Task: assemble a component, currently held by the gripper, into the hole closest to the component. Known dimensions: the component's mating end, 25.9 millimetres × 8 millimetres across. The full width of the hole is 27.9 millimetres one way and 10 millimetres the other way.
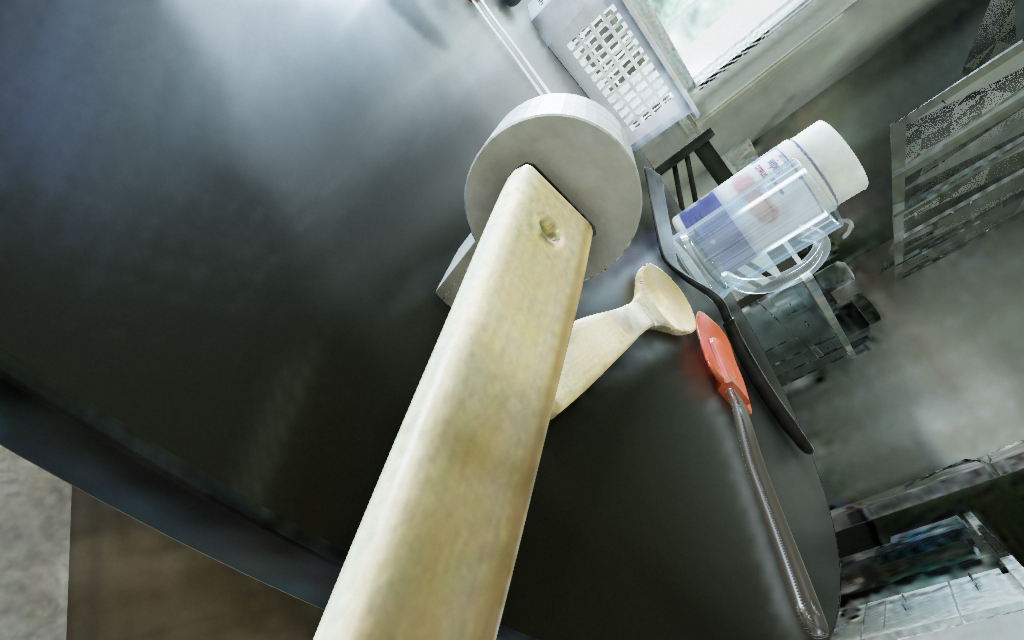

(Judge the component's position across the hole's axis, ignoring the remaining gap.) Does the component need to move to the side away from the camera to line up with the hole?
Yes
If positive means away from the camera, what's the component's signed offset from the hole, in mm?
-4.0 mm
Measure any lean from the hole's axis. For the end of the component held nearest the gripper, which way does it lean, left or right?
left
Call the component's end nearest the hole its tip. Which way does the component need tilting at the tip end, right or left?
Left
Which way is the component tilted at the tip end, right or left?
Right
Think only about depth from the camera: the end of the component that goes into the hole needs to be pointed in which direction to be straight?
Away from the camera
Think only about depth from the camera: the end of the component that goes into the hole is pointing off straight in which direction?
Toward the camera
